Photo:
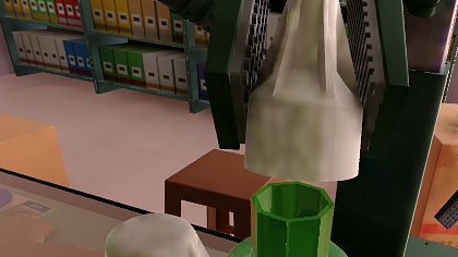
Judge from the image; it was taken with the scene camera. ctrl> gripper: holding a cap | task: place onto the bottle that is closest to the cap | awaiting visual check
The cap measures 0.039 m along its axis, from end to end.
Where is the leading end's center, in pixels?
(301, 169)
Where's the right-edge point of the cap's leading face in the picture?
(357, 173)
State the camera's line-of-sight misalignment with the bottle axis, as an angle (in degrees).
60°
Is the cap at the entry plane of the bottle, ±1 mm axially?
No
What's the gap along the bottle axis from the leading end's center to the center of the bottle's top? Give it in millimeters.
10 mm
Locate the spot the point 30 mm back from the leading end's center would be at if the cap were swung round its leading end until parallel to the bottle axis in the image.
(310, 35)
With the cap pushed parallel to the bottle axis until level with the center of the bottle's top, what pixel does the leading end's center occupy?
(299, 206)
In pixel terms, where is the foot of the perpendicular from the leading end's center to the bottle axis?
(294, 163)
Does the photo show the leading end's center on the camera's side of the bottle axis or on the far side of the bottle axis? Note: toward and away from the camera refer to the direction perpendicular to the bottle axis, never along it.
Camera's side
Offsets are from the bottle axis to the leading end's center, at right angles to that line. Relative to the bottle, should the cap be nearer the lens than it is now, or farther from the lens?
Farther
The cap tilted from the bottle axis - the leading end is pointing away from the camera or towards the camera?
Towards
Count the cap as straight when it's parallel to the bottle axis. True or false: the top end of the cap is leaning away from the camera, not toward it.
True
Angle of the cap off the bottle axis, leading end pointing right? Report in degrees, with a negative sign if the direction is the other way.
0
